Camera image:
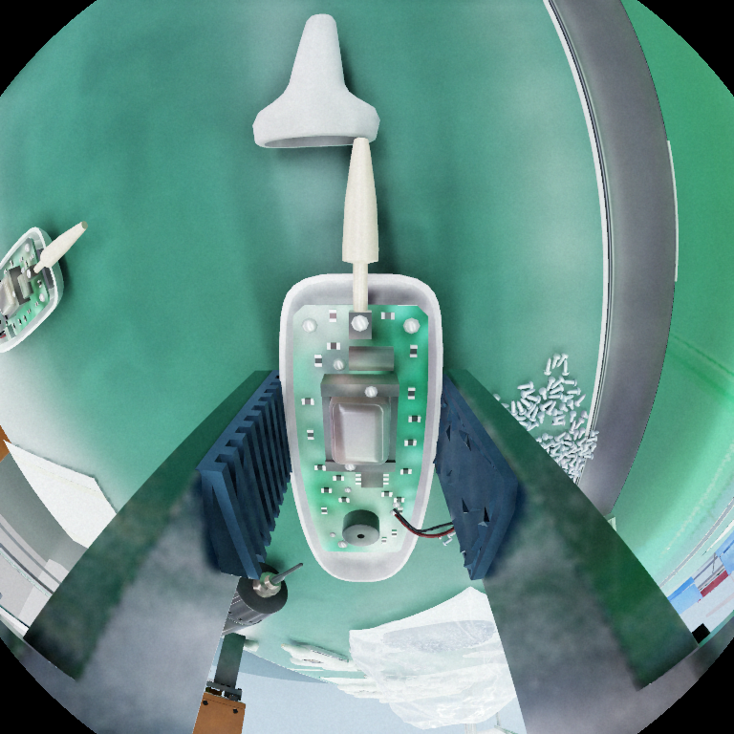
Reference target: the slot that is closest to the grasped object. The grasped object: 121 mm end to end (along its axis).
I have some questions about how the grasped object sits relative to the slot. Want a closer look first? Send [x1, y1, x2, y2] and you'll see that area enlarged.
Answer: [150, 0, 500, 350]
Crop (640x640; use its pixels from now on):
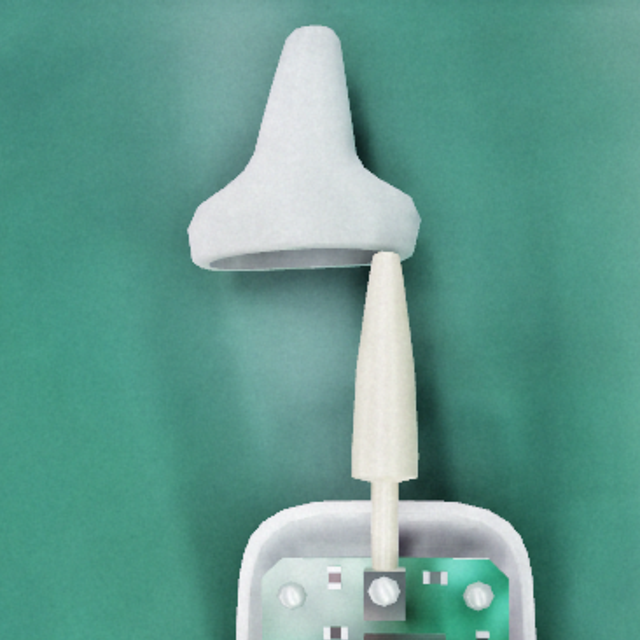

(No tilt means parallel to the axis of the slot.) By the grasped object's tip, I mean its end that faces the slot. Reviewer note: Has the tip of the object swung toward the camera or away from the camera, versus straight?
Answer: The tip has swung 9° away from the camera.

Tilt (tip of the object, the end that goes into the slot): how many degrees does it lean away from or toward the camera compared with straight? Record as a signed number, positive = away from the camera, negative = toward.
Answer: 9°

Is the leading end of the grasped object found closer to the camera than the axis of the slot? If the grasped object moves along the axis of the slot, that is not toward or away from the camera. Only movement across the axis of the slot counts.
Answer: yes

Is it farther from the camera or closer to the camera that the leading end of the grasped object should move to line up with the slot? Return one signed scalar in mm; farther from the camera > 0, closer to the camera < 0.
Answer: 7.3

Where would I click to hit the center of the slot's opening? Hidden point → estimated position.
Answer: [300, 258]

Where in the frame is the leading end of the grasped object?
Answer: [386, 256]

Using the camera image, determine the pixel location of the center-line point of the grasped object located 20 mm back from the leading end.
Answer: [385, 434]

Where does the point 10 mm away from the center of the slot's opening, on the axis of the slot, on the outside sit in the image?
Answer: [299, 337]

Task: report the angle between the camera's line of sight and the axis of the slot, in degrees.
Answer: 76

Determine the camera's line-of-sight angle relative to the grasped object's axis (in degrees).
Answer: 66

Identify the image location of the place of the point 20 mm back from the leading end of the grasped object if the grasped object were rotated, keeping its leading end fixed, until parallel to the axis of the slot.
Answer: [381, 434]

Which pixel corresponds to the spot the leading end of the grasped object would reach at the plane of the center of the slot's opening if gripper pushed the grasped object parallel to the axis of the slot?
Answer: [386, 243]
